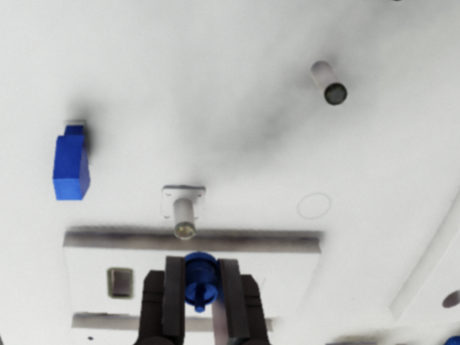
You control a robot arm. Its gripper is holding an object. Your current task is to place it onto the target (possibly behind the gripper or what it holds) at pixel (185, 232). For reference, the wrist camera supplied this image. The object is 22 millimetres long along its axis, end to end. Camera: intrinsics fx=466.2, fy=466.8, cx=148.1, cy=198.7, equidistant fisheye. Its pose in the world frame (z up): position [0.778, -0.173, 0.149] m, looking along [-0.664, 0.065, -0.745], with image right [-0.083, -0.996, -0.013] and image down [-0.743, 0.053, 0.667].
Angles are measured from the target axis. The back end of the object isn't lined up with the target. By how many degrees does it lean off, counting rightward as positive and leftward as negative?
-2°
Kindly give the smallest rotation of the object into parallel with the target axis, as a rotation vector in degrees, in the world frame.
[2, -6, 0]
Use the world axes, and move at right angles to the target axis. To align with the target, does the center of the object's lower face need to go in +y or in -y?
+y
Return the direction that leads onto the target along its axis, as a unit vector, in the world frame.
[0.00, 0.00, -1.00]
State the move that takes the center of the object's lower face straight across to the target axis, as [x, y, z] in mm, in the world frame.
[3.0, 4.4, 0.0]
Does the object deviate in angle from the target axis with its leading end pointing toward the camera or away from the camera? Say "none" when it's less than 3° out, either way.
away
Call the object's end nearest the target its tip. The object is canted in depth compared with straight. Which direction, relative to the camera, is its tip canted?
Away from the camera
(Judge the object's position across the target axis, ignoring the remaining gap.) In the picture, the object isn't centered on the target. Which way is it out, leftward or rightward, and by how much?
Rightward, 4.3 mm
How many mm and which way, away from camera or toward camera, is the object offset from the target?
3.2 mm away from the camera.
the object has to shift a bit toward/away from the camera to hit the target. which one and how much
toward, 3.2 mm
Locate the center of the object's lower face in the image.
[198, 264]
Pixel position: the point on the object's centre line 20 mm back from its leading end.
[200, 305]
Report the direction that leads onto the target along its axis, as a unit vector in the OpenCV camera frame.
[0.01, -0.67, 0.75]
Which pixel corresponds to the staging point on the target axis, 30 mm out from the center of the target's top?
[188, 295]
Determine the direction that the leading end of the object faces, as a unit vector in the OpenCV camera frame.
[0.05, -0.59, 0.81]
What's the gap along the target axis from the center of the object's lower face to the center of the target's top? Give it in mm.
14.0 mm
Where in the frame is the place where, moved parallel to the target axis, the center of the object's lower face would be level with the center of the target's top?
[196, 237]
